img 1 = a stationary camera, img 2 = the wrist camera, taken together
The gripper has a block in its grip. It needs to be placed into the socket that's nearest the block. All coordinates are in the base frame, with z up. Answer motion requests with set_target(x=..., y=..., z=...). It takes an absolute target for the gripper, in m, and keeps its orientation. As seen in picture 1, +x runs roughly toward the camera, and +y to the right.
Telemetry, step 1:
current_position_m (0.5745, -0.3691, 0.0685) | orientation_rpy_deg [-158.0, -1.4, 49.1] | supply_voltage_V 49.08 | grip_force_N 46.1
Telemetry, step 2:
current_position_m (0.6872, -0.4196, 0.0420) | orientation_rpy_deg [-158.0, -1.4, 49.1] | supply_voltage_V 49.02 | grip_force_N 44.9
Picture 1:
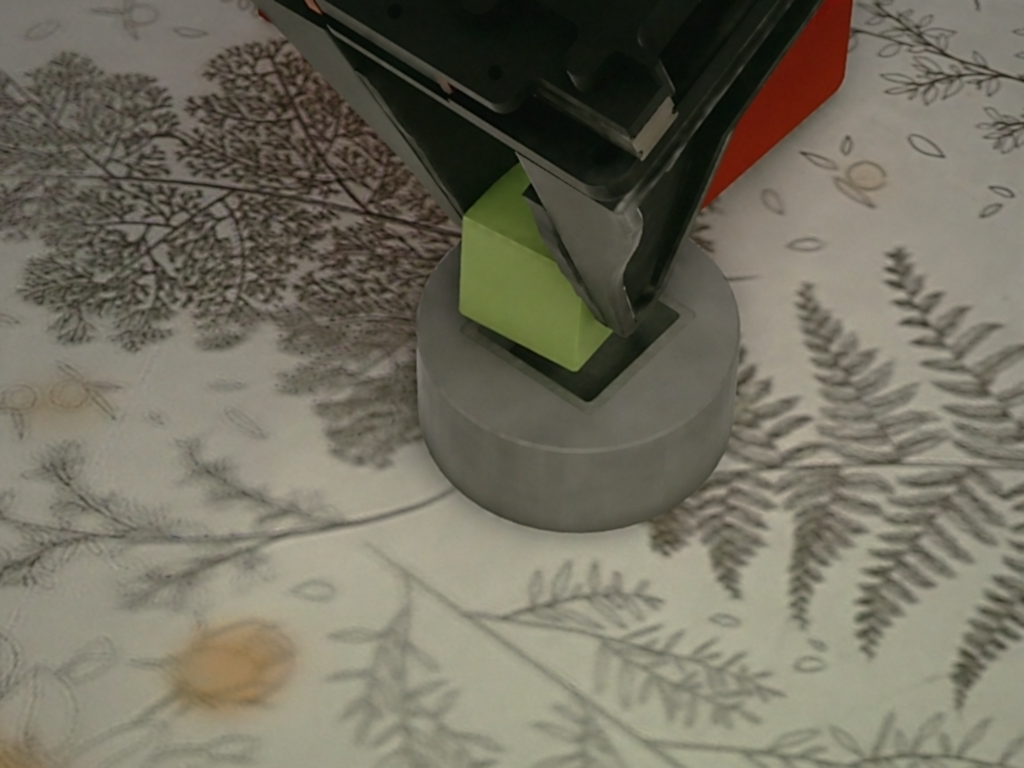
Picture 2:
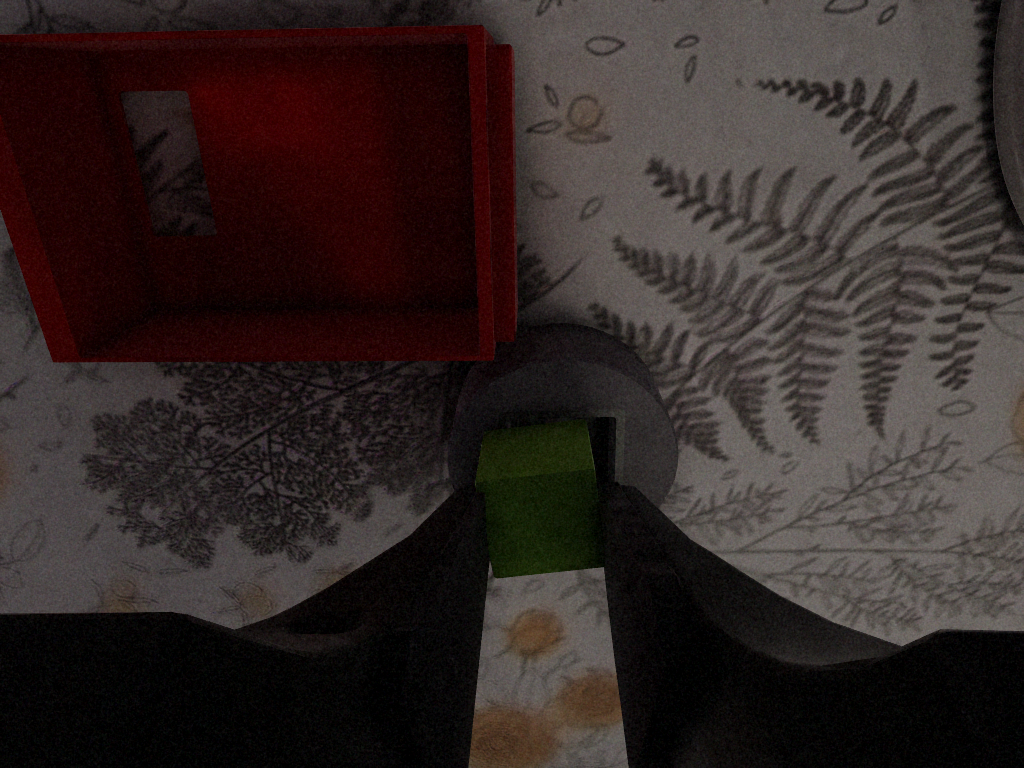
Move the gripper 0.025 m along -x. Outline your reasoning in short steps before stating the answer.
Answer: Now at (0.6872, -0.4196, 0.0420)
Move by (-0.0250, 0.0000, 0.0000)
x: 0.6872 - 0.0250 = 0.6622
y: -0.4196 + 0.0000 = -0.4196
z: 0.0420 + 0.0000 = 0.0420
=> set_target(x=0.6622, y=-0.4196, z=0.0420)
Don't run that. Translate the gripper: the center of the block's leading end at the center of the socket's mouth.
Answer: set_target(x=0.6905, y=-0.4155, z=0.0404)
